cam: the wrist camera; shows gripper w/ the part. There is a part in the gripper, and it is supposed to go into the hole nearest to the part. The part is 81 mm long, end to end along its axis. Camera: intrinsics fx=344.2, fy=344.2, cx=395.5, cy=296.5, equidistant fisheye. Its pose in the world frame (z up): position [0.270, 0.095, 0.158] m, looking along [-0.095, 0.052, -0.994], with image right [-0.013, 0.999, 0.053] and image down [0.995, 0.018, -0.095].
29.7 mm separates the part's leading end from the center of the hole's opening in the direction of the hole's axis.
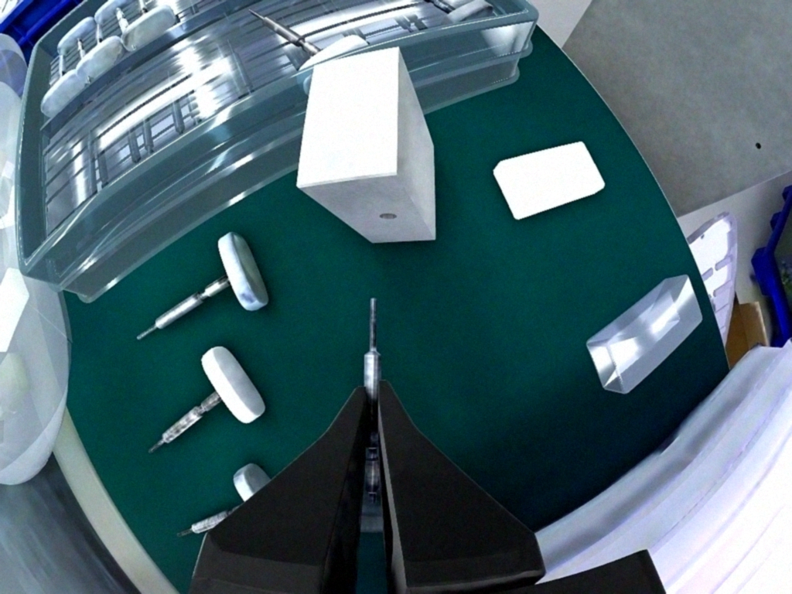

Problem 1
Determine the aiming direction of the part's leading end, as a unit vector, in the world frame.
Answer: [-1.00, 0.00, -0.02]
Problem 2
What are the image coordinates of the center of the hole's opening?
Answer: [388, 216]
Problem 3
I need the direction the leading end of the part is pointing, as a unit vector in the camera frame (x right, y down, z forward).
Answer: [0.01, -0.99, 0.12]
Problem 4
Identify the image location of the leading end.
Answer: [373, 298]
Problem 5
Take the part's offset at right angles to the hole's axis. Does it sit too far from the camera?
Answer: No.
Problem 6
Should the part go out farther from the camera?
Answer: Yes
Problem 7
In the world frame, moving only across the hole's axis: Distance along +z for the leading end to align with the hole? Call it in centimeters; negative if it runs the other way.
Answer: -0.2
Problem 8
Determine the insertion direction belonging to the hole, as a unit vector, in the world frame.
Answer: [-1.00, 0.00, 0.00]
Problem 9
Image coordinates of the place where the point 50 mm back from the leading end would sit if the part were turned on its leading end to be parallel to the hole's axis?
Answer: [372, 442]
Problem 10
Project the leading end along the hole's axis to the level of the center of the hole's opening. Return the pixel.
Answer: [375, 214]
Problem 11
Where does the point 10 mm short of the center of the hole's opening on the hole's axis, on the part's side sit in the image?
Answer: [387, 243]
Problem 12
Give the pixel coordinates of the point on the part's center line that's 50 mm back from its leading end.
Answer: [372, 443]
